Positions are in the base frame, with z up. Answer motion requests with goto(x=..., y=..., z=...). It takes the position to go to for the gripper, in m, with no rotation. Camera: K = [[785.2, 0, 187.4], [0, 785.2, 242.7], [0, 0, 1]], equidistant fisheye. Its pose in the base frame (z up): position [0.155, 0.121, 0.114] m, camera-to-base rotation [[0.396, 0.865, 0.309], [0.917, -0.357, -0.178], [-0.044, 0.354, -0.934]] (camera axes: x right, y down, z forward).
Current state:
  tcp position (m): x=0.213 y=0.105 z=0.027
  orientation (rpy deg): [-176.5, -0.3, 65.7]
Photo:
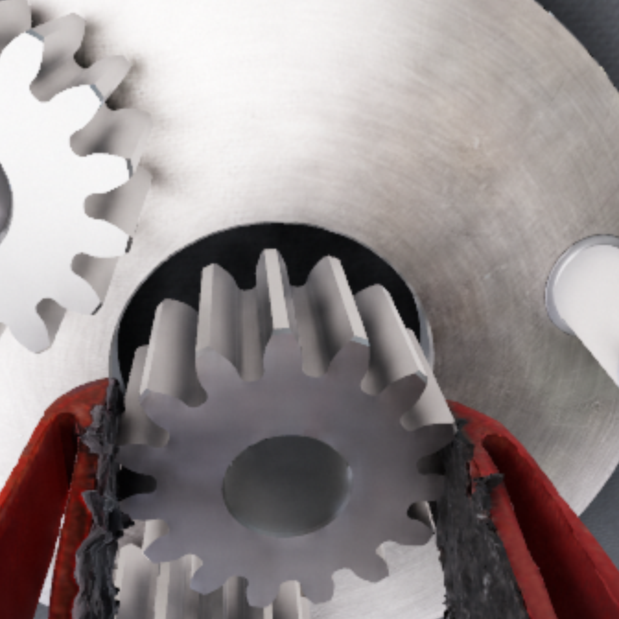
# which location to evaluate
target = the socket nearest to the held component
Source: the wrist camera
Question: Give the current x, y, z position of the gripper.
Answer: x=0.213 y=0.105 z=0.027
